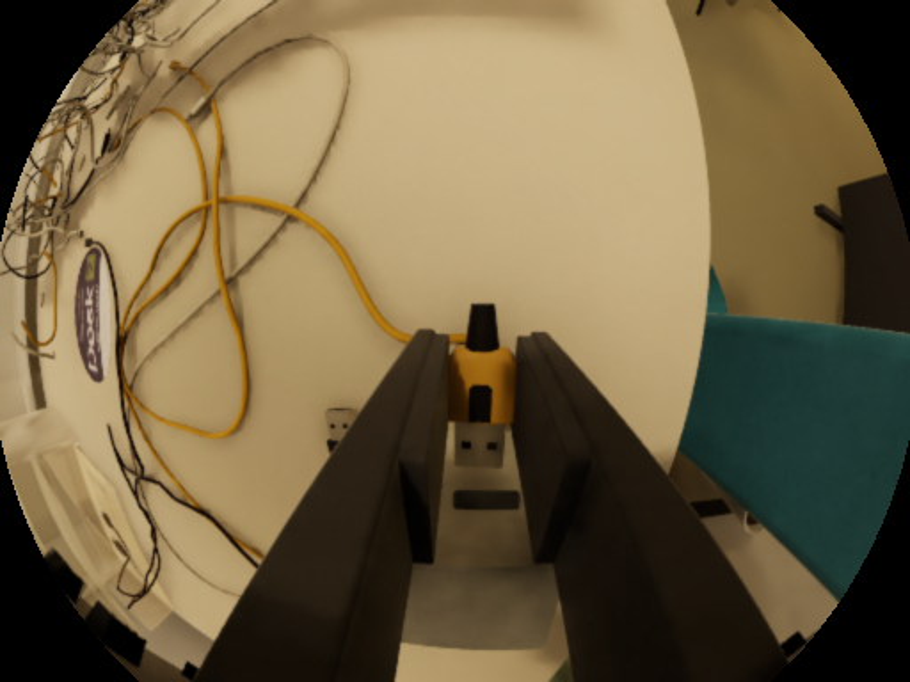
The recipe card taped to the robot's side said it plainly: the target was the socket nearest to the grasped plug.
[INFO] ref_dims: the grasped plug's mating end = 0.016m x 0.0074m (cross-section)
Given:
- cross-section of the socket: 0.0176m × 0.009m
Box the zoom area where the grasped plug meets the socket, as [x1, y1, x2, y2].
[310, 270, 620, 580]
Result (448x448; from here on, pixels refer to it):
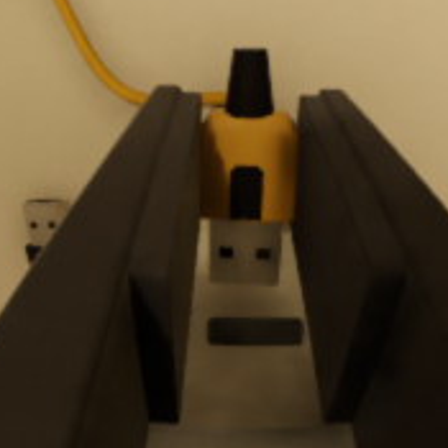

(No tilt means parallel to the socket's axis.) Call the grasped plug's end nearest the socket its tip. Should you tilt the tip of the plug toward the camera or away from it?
toward

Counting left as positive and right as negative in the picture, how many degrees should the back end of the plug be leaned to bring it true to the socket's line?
2°

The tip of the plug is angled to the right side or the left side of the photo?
It is angled to the left side.

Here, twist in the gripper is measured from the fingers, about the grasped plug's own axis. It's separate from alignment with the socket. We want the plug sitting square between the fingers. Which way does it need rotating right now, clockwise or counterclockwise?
It needs rotating counterclockwise, by 6°.

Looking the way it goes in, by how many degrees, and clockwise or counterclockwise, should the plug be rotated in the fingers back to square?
It should be rotated 6° counterclockwise back to square.

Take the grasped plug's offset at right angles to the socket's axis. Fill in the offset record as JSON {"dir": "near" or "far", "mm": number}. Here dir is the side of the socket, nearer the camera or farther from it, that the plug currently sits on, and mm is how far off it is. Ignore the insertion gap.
{"dir": "far", "mm": 3}

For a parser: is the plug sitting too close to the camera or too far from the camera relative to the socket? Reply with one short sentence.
It is too far from the camera.

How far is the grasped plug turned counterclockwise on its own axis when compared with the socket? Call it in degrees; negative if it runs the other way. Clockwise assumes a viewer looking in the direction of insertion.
-2
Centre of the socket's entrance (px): (255, 331)
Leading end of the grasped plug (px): (244, 278)
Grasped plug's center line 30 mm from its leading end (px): (249, 107)
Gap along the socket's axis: 9 mm
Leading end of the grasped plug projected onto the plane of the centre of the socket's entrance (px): (244, 322)
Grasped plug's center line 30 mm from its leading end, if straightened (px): (243, 106)
